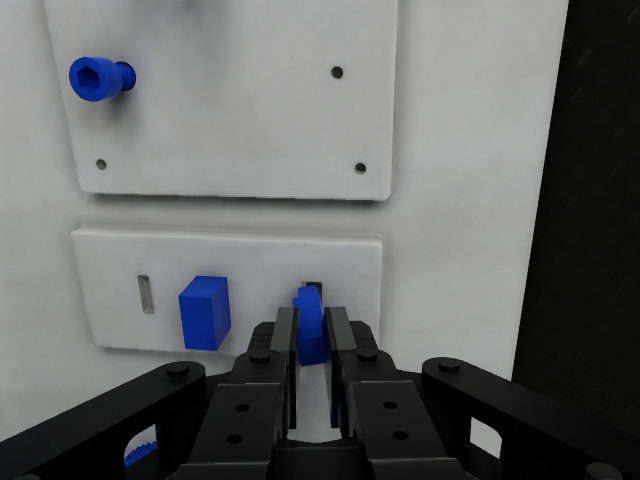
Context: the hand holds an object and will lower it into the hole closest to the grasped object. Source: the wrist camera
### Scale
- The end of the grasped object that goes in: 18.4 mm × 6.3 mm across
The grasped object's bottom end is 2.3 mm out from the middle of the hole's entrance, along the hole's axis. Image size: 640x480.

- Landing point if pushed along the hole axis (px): [312, 305]
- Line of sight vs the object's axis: 30°

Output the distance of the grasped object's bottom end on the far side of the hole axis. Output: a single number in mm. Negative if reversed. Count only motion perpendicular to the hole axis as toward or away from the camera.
-0.2

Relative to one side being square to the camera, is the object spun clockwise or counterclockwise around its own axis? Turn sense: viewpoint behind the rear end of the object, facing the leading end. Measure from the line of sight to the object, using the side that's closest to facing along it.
Counterclockwise
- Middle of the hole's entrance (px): [311, 306]

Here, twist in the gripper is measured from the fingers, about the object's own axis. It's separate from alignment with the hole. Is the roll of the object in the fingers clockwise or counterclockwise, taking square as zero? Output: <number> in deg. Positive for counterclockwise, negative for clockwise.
10
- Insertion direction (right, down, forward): [0.14, -0.35, 0.92]
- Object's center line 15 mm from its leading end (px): [311, 331]
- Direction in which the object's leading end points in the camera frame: [-0.03, -0.37, 0.93]

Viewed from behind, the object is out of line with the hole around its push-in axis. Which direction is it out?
Counterclockwise

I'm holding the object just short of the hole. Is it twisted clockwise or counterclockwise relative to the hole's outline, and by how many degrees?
Counterclockwise, 9 degrees.
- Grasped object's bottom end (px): [311, 308]
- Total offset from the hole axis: 0.2 mm
